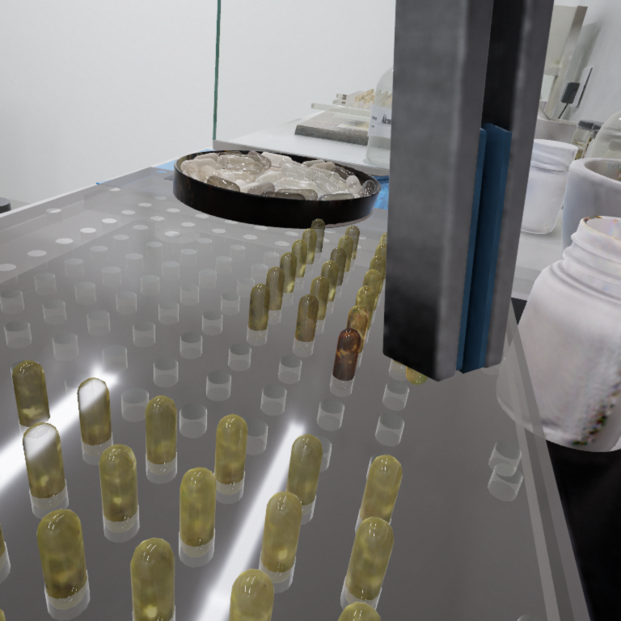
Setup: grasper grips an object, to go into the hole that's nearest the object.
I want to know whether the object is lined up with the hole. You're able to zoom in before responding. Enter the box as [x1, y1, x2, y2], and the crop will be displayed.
[370, 340, 470, 440]
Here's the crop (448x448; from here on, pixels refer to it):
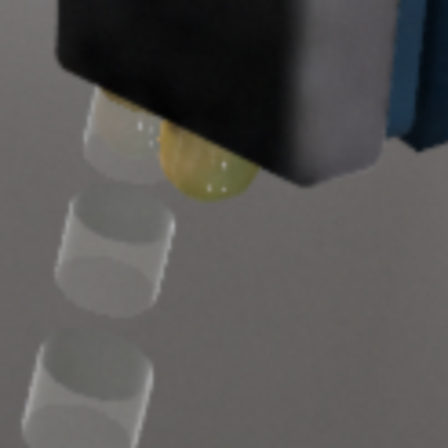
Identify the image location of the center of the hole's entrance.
(122, 213)
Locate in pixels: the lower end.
(200, 193)
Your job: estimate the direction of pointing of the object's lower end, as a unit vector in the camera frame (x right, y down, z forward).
[-0.12, 0.89, 0.45]
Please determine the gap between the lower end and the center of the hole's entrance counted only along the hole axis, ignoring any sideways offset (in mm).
4.7 mm
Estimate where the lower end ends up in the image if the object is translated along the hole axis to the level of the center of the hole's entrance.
(183, 257)
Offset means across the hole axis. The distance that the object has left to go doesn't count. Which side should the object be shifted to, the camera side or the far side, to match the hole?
The far side, 3.0 mm.
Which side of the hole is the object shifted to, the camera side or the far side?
The camera side, 3.0 mm.
